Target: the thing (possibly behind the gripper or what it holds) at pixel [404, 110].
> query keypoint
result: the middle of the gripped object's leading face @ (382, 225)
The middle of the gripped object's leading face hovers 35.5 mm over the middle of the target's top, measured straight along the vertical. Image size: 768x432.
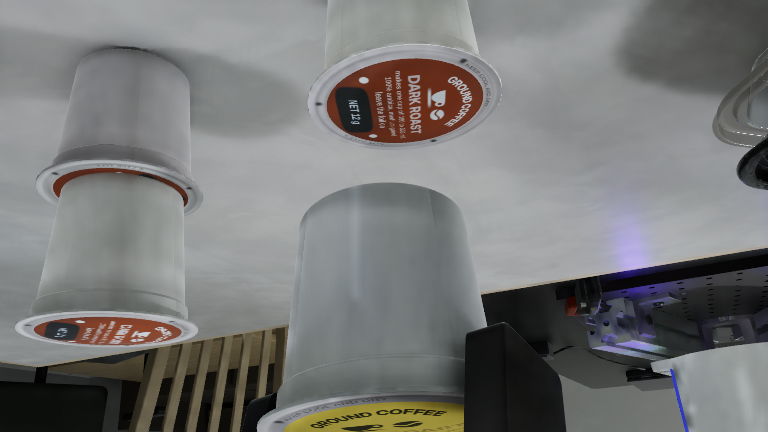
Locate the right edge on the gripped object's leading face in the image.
(464, 220)
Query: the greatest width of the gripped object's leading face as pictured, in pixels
165
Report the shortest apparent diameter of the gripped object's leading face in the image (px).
83
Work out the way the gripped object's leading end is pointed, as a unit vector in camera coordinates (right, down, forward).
[-0.05, -0.86, 0.52]
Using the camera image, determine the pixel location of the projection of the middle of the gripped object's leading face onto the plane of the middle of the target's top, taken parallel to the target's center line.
(373, 91)
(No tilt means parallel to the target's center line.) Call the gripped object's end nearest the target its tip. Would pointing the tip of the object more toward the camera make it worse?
No
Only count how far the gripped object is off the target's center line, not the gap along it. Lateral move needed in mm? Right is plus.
7 mm
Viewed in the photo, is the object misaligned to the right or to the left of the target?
Left
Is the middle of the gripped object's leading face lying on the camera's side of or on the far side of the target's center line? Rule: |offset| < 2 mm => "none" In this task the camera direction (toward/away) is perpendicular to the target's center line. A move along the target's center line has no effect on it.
Camera's side
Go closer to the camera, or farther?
Farther.
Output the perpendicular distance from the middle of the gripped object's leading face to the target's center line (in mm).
12
